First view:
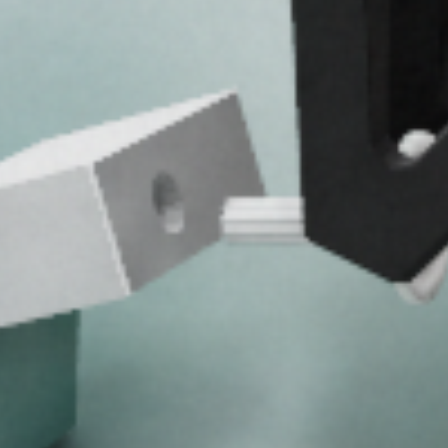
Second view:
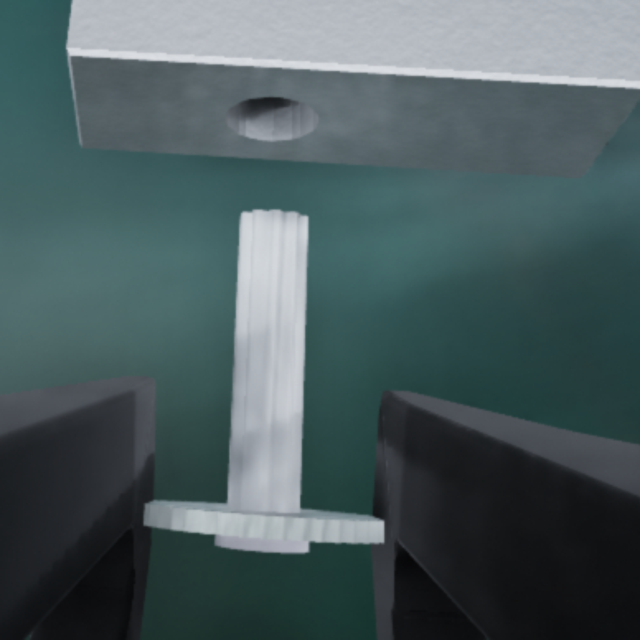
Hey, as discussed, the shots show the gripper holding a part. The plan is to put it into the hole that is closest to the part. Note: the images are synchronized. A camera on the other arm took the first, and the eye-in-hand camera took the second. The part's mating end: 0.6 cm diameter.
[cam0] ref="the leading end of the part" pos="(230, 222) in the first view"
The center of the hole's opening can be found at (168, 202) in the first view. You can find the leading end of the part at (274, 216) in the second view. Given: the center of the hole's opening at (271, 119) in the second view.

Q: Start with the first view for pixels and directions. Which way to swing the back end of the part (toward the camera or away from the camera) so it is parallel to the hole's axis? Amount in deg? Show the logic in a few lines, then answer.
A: Leading end at (230, 222)
10 mm back along its center line: (304, 220)
If it were straight, that would be at (301, 204)
The difference has a component of 0.9 px away from the camera
At about 3.29 px/mm, that's 0.9 / 3.29 = 0.3 mm
Its back end leans asin(0.3 / 10) = 2° that way, so its leading end points toward the camera
Answer: Toward, 2 degrees
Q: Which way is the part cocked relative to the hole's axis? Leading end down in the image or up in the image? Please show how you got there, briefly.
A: Leading end at (230, 222)
10 mm back along its center line: (304, 220)
If it were straight, that would be at (301, 204)
The difference has a component of 16.4 px down in the image
At about 8.02 px/mm, that's 16.4 / 8.02 = 2.0 mm
Its back end leans asin(2.0 / 10) = 12° that way, so its leading end points up in the image
Answer: Up
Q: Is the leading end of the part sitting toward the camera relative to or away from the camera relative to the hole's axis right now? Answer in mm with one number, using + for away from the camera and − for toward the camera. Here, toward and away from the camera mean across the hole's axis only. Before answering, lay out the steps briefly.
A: The first view: leading end at (230, 222), hole at (168, 202)
The second view: leading end at (274, 216), hole at (271, 119)
Let g be the gap along the axis, d the offset away from the first view's camera, and s the offset downward in the first view
s ≈ 4.3 mm
In the first view it looks 7.0 mm out along the axis: 0.9 g + 0.44 d = 7.0
In the second view it looks 0.4 mm across the axis (right is positive): 0.98 d - 0.19 s = 0.4
Solving: g = 7.2 mm, d = 1.2 mm
Answer: 1.2
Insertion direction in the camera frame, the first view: [-0.82, 0.13, 0.55]
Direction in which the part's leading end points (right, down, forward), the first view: [-0.87, -0.06, 0.49]
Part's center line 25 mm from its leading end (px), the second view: (262, 517)
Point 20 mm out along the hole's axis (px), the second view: (265, 342)
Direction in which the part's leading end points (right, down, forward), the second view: [0.06, -0.96, 0.28]
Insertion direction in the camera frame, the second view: [0.07, -0.88, 0.47]
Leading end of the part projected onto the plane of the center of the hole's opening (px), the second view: (275, 143)
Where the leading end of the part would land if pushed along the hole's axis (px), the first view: (180, 234)
